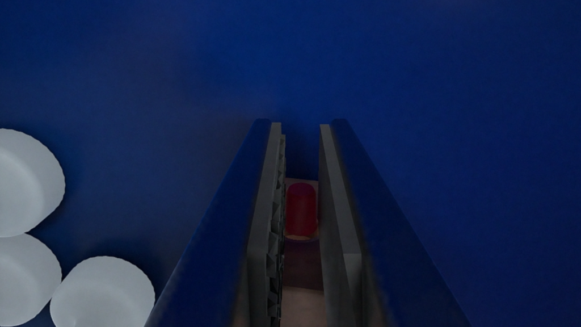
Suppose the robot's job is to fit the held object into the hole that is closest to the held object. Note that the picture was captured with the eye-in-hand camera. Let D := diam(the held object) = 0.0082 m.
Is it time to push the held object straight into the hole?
No. Swing the held object's tail end 3° right and 5° to the far side, pivoting on its leading end. Move the held object 7.9 mm to the far side. Then guide it straight in.
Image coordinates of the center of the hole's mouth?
[298, 227]
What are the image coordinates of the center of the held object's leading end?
[300, 225]
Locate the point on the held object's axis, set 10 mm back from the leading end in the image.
[301, 189]
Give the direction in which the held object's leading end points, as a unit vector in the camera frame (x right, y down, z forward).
[0.00, 0.89, 0.45]
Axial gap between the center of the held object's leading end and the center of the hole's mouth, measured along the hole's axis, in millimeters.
5.4 mm
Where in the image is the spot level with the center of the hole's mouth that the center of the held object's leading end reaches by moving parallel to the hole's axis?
[299, 244]
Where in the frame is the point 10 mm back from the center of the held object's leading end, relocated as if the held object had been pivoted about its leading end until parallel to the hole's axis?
[303, 187]
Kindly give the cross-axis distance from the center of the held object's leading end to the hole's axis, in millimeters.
7.9 mm
